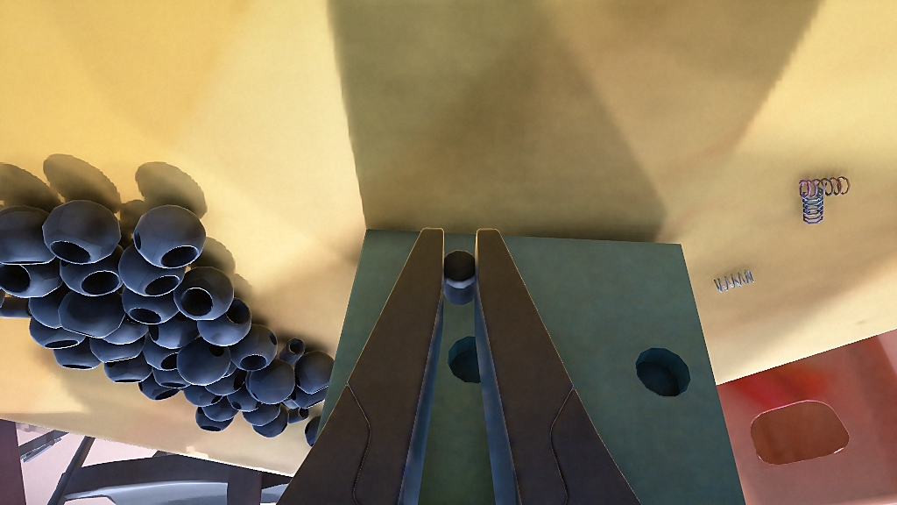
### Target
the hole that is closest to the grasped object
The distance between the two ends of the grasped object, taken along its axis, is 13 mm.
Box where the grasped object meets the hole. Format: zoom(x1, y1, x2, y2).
zoom(390, 250, 590, 450)
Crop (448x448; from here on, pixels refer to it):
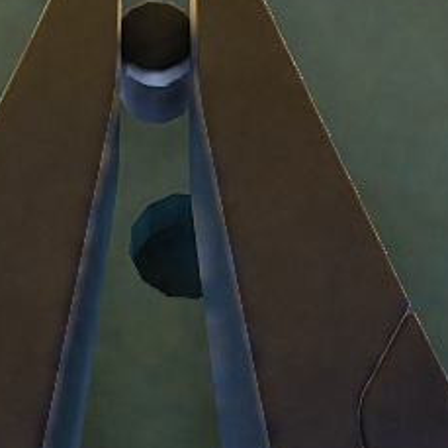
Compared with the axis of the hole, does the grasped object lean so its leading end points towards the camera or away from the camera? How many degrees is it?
Away, 12°
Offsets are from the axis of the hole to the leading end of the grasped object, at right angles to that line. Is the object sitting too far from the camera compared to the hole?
Yes
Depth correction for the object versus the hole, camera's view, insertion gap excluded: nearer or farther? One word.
nearer
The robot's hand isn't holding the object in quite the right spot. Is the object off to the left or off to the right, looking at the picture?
It's off to the left.
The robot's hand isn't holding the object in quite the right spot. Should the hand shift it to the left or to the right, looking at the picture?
It should shift it to the right.
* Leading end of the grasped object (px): [157, 88]
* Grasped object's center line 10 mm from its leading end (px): [155, 48]
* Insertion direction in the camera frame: [0.03, 0.61, 0.79]
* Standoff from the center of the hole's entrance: 23.3 mm
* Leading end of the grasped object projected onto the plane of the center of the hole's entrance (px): [159, 201]
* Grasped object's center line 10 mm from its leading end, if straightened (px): [156, 28]
